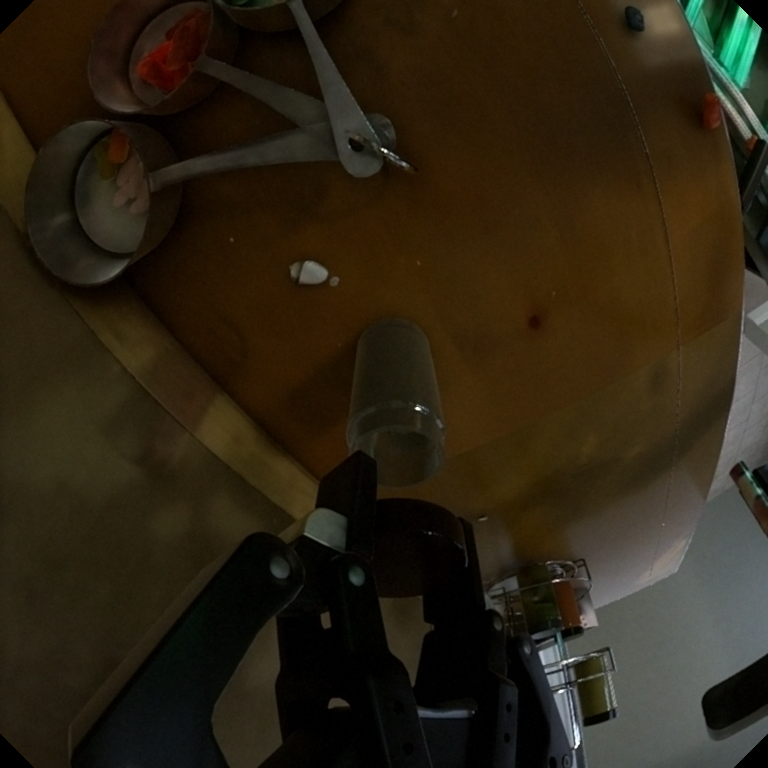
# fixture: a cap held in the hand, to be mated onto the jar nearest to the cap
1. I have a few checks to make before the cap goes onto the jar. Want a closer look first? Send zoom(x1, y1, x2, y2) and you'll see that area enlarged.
zoom(280, 390, 490, 600)
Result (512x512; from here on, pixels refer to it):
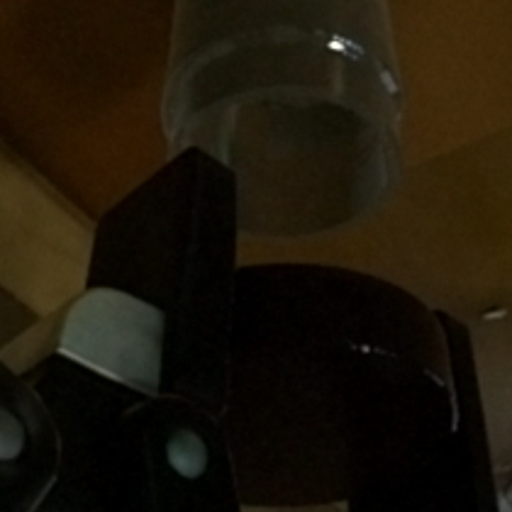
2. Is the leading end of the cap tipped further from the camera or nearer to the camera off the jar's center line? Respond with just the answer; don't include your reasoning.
further
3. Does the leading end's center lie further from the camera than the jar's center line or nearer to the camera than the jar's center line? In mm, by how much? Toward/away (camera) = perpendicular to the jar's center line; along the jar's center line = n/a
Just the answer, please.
further, 0.3 mm
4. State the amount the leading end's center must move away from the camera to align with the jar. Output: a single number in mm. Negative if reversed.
-0.3
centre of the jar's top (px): (284, 172)
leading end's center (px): (284, 365)
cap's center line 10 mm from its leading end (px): (285, 426)
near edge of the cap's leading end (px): (281, 261)
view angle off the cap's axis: 56°
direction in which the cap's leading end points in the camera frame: [0.01, -0.51, 0.86]
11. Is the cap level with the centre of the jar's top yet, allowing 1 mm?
no
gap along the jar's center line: 35.4 mm
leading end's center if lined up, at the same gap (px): (289, 364)
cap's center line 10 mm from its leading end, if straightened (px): (285, 430)
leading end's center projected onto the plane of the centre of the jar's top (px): (280, 173)
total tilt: 5°
